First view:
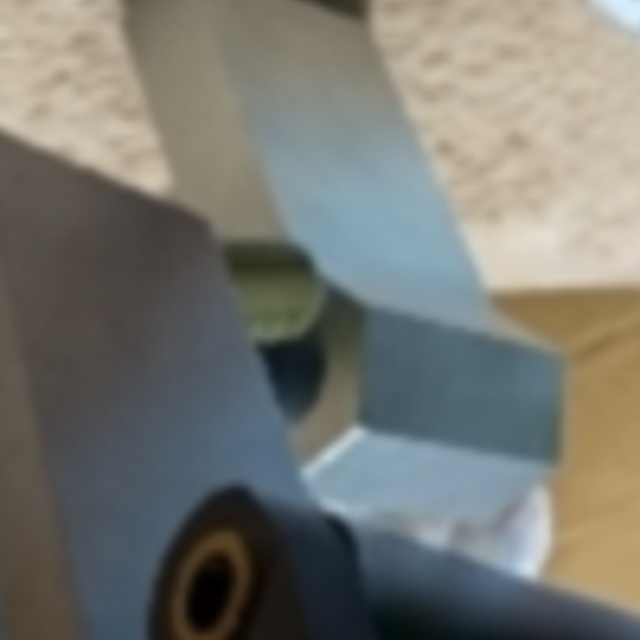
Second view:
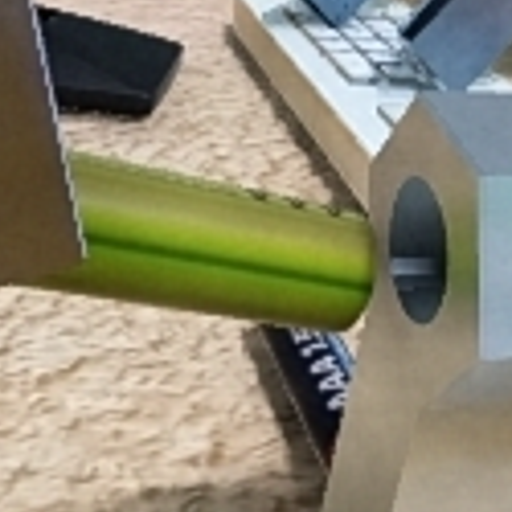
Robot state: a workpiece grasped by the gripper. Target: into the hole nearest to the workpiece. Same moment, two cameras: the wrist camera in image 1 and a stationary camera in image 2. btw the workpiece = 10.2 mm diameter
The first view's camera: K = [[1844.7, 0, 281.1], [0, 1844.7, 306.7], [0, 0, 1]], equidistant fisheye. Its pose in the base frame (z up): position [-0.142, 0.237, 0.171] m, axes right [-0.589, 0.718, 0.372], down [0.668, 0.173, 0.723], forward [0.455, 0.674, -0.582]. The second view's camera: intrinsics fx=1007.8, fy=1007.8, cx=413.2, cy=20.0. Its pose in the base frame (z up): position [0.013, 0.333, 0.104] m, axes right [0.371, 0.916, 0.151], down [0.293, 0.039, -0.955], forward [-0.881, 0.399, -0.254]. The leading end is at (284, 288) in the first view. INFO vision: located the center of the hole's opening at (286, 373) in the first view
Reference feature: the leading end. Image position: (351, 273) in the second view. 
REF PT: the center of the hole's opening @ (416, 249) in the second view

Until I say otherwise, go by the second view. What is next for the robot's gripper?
Swing the workpiece's rear end 12° toward the bottom of the picture and 8° to the far side, pivoting on its leading end. Shift the workpiece 1.6 mm toward the top of the picture and 8.3 mm to the near side. Then push it straight in.
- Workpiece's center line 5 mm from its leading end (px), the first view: (253, 289)
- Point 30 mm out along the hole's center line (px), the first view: (51, 324)
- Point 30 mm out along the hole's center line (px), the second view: (9, 272)
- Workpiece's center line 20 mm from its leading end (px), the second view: (122, 230)
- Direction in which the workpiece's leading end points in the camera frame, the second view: [0.84, 0.28, 0.46]
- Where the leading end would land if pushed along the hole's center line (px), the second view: (379, 271)
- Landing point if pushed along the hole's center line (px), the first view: (302, 293)
